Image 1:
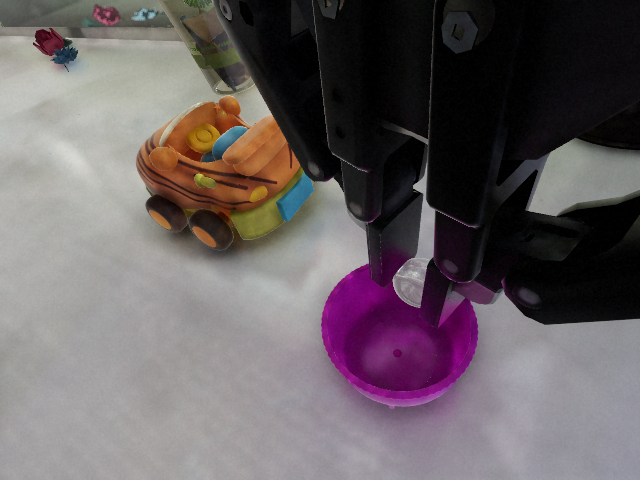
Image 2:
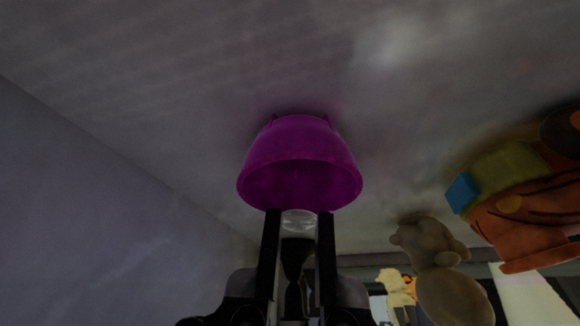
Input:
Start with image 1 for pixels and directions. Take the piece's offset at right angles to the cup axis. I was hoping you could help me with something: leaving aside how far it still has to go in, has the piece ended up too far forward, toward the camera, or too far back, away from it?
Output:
back
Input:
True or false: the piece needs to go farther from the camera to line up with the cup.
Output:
False
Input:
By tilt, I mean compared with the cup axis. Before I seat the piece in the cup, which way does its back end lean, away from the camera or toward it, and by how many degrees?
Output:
Toward the camera, by 3.0 degrees.
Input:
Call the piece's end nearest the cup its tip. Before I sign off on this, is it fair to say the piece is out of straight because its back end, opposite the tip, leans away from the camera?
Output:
No
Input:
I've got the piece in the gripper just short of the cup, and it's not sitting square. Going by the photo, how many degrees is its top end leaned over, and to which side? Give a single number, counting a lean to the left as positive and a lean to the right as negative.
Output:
-2.4°
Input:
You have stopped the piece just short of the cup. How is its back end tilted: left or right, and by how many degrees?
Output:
Right, 2.4°
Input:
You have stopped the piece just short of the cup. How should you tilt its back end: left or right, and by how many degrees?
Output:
Left, 2.4°
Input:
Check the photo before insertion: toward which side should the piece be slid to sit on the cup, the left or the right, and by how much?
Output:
The left, 9 mm
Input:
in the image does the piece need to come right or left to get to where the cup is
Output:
left
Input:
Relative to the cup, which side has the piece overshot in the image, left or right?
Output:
Right
